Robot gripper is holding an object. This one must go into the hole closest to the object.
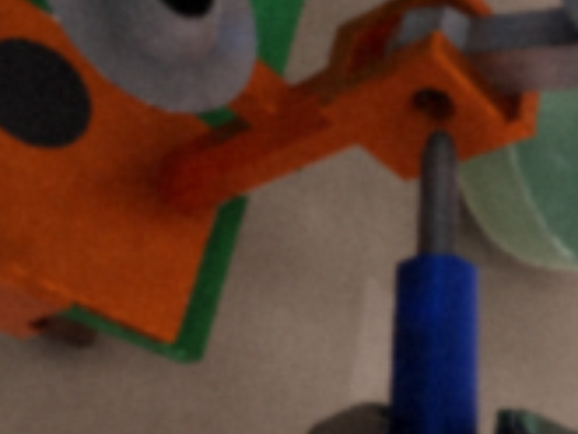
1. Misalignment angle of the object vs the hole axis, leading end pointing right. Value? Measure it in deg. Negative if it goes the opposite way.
-8
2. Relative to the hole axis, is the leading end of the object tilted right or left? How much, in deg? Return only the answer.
left, 8 degrees
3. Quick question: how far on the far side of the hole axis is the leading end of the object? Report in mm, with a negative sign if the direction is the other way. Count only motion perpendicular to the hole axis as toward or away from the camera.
4.0
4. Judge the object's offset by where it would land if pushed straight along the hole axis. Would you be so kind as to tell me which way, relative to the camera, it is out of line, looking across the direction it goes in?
Away from the camera
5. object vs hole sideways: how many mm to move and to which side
2.2 mm, left
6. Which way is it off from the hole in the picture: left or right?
Right
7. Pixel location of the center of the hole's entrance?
(431, 105)
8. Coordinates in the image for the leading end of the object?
(439, 135)
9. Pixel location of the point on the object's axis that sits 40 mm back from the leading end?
(433, 371)
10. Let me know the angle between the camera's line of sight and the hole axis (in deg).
52 degrees
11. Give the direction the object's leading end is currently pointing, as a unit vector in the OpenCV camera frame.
[0.02, -0.92, 0.38]
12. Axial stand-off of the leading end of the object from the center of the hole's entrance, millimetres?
2.3 mm
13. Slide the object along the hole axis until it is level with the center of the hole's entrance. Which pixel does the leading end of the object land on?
(442, 124)
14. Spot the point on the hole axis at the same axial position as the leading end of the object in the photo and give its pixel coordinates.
(429, 117)
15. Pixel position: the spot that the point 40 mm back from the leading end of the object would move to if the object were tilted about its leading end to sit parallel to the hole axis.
(396, 366)
